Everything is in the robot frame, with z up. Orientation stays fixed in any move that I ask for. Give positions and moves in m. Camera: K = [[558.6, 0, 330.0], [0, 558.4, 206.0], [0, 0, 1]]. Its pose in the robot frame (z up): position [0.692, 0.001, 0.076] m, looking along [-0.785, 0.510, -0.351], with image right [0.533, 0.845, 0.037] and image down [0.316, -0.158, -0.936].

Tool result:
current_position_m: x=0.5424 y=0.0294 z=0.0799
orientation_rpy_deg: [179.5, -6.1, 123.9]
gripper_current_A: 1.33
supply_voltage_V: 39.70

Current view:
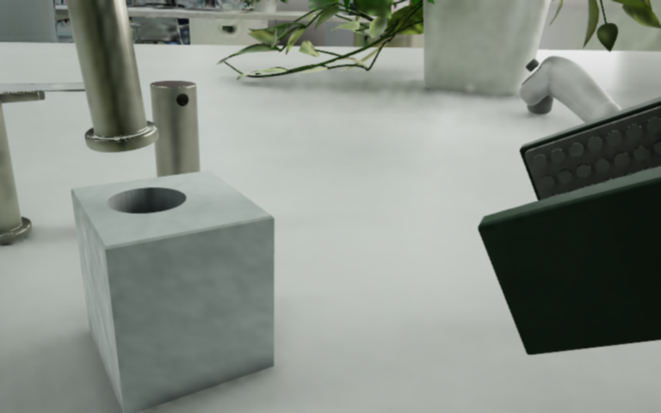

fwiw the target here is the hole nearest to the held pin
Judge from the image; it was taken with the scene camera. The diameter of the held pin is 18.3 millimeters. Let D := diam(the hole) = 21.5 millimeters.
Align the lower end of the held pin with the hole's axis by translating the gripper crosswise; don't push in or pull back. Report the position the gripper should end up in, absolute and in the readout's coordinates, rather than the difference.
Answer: x=0.5421 y=0.0344 z=0.0799

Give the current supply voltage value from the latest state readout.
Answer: 39.70 V
